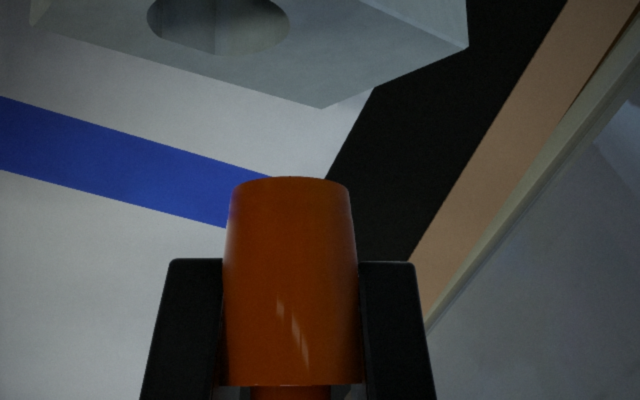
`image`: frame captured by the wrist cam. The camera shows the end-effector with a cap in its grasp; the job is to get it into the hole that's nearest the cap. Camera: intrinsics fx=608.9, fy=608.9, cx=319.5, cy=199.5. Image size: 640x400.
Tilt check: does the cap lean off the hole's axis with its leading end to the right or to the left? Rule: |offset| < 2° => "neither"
neither
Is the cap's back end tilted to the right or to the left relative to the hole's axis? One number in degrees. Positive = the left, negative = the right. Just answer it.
1
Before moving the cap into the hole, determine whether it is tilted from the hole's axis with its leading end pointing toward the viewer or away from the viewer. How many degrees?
away, 4°
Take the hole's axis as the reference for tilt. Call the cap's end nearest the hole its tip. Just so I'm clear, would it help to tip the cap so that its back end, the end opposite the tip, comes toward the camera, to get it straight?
No
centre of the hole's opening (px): (219, 25)
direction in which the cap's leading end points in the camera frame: [-0.02, -0.96, 0.27]
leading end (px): (290, 193)
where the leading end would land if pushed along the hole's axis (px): (288, 28)
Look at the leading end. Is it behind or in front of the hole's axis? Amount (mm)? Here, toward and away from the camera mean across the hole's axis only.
0 mm
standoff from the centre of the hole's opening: 23 mm
